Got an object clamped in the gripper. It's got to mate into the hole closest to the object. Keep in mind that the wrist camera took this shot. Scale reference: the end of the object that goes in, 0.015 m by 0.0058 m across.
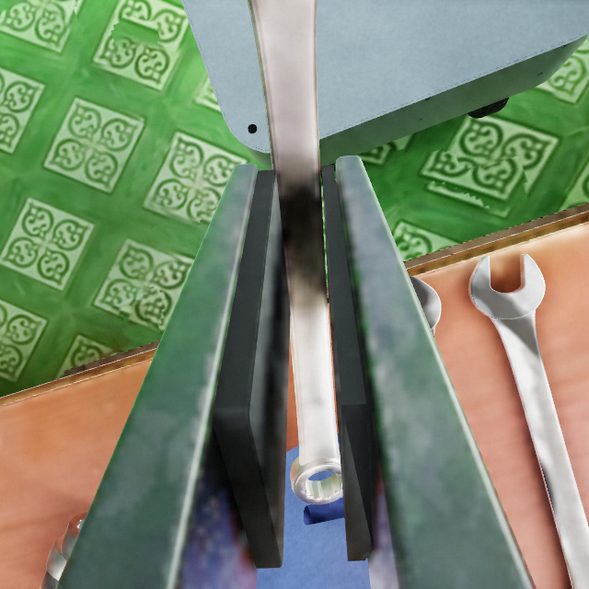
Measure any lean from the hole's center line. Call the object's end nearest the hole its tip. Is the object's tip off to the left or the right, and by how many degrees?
The left, 11°
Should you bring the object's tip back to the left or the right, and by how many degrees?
The right, 11°
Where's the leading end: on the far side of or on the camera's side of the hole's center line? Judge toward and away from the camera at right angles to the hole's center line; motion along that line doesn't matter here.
camera's side
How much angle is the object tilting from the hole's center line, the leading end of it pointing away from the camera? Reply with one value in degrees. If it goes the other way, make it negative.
8
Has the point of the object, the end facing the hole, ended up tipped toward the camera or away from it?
Away from it
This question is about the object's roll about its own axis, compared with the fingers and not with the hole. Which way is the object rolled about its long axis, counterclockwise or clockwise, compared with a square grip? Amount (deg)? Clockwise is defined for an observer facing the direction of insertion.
10 degrees counterclockwise
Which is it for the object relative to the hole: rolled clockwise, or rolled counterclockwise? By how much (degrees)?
9 degrees counterclockwise
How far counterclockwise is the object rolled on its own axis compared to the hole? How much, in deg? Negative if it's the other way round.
9
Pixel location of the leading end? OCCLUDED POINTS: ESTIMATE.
(322, 496)
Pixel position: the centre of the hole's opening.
(331, 509)
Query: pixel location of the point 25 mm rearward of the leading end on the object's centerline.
(316, 422)
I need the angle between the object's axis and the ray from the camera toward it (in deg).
38
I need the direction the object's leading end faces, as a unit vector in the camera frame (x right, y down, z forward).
[0.09, 0.88, 0.47]
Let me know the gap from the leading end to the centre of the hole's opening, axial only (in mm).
9.3
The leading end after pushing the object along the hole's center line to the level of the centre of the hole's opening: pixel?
(333, 522)
